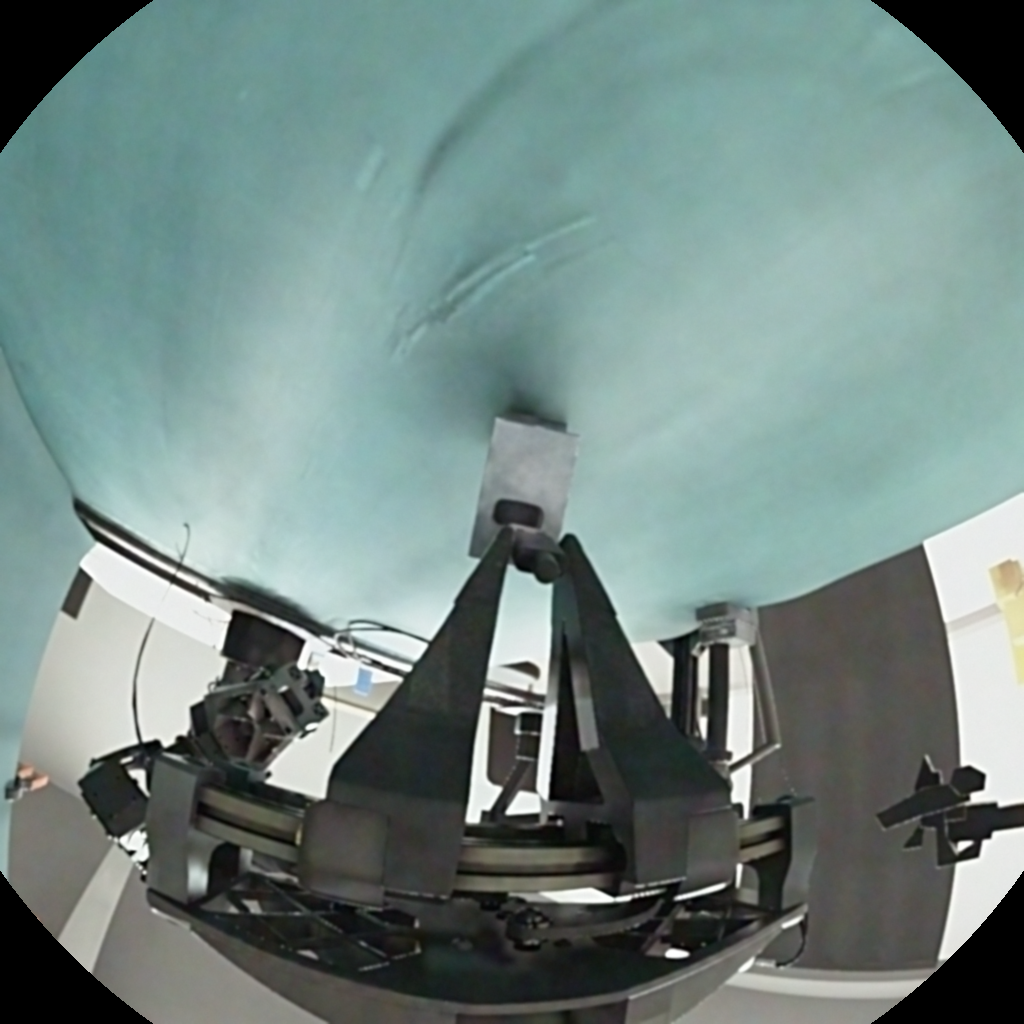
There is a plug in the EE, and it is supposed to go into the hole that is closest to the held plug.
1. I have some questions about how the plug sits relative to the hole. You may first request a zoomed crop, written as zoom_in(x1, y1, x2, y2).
zoom_in(450, 470, 590, 610)
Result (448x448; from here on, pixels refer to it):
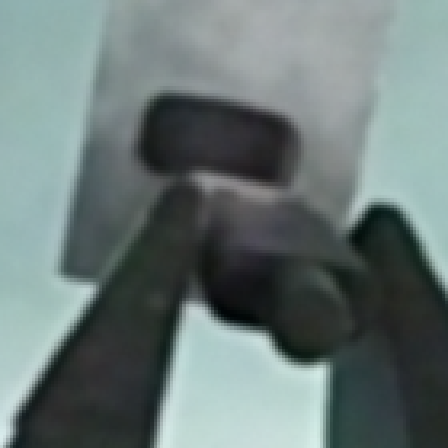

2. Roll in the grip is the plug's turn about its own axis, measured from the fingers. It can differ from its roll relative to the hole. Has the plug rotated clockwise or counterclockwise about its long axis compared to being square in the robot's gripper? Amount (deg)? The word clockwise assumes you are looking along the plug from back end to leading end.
clockwise, 1°
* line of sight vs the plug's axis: 17°

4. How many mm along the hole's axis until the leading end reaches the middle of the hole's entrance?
Can't tell exactly when looking along the axis: about 0 to 13 mm. A side view would help.
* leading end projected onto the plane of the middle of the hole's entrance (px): (240, 200)

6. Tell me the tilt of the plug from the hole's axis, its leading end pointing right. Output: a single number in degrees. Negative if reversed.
-6

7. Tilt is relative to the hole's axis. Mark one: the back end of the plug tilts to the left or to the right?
right
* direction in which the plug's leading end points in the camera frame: [-0.11, -0.21, 0.97]
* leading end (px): (242, 203)
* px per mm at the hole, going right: 9.6
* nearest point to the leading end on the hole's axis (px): (217, 148)

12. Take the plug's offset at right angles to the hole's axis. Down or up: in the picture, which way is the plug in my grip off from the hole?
down

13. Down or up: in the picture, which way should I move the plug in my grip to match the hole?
up
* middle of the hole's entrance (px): (216, 147)

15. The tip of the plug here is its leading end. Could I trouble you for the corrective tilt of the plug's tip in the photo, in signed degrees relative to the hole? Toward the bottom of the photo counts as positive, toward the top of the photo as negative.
+12°

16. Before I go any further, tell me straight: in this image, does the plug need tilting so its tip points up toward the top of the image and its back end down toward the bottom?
No
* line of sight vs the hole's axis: 2°
